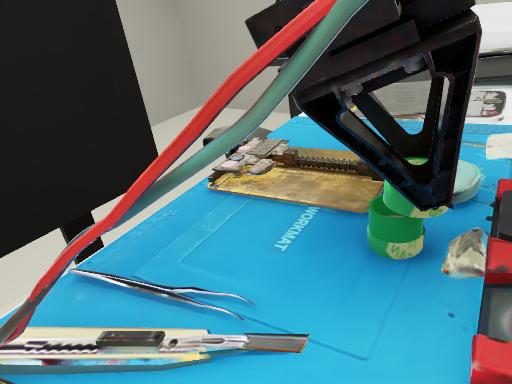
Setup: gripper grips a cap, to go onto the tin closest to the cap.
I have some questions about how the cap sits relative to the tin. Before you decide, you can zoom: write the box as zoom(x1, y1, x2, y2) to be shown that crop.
zoom(320, 110, 490, 280)
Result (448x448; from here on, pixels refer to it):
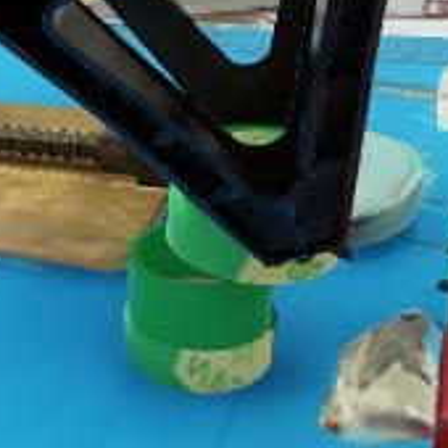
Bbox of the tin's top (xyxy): [127, 217, 275, 288]
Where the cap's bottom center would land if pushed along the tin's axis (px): (250,254)
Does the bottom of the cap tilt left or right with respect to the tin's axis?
Left
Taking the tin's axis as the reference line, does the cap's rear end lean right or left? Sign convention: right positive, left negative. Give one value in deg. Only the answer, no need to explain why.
3.9
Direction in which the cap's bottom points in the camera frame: [0.09, 0.86, 0.50]
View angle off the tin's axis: 59.7 deg
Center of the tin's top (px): (200,250)
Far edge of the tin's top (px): (202,217)
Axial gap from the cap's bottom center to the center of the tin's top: 3.2 mm
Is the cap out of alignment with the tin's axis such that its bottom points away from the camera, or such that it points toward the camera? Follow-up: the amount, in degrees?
Away, 1.4 deg
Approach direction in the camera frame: [0.14, 0.88, 0.45]
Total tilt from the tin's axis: 4.2 deg
